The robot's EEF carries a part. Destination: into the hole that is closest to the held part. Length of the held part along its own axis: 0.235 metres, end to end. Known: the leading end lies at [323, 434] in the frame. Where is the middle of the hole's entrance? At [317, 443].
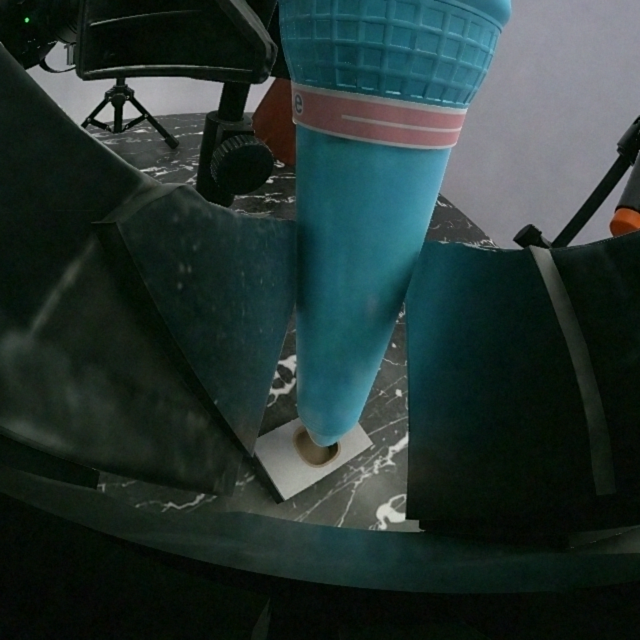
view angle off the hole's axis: 25°
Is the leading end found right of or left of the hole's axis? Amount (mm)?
right, 1 mm
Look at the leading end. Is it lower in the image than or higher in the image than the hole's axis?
higher
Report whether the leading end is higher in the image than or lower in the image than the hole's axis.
higher
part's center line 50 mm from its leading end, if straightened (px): [359, 401]
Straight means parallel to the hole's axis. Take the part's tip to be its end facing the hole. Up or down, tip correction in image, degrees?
Up 3°
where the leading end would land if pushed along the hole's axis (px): [318, 439]
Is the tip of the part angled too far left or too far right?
Too far right
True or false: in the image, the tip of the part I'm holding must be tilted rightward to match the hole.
False
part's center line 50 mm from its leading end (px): [331, 395]
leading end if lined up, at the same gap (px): [322, 438]
